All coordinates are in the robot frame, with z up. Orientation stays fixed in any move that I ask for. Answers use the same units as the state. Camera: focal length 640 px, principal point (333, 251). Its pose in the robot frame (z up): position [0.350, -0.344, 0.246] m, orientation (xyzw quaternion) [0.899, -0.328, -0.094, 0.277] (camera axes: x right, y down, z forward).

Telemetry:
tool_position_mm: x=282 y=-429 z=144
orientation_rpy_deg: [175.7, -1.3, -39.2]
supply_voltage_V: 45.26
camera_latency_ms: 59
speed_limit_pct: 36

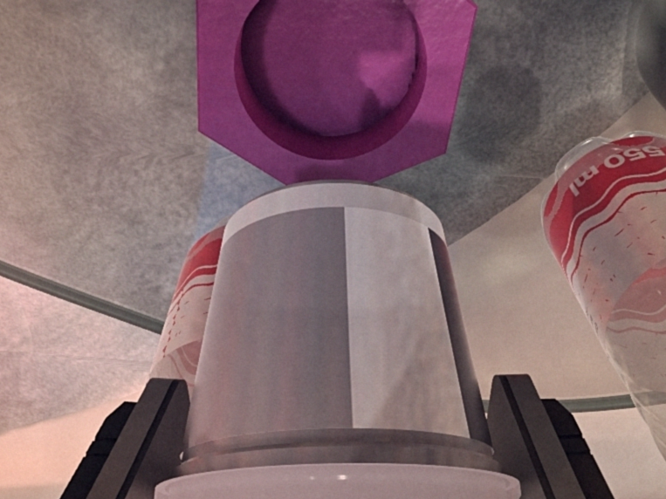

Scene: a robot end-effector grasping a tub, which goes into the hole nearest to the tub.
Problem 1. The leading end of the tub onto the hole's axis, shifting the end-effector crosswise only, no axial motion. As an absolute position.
x=292 y=-417 z=144
